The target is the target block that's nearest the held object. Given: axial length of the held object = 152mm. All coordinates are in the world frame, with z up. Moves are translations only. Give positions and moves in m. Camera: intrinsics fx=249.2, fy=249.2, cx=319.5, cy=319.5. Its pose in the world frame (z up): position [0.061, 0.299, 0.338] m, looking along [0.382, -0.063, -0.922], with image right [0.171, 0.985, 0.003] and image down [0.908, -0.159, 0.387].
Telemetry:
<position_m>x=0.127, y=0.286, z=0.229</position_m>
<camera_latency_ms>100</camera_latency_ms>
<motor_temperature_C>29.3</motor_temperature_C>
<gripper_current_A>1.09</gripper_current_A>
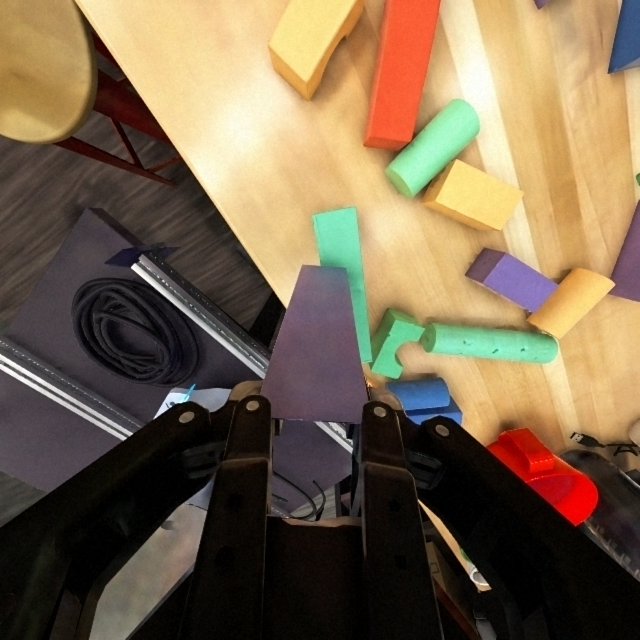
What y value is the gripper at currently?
0.286
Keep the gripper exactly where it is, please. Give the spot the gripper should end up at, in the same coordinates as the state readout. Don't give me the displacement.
x=0.127, y=0.286, z=0.229
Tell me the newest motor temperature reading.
29.3 C
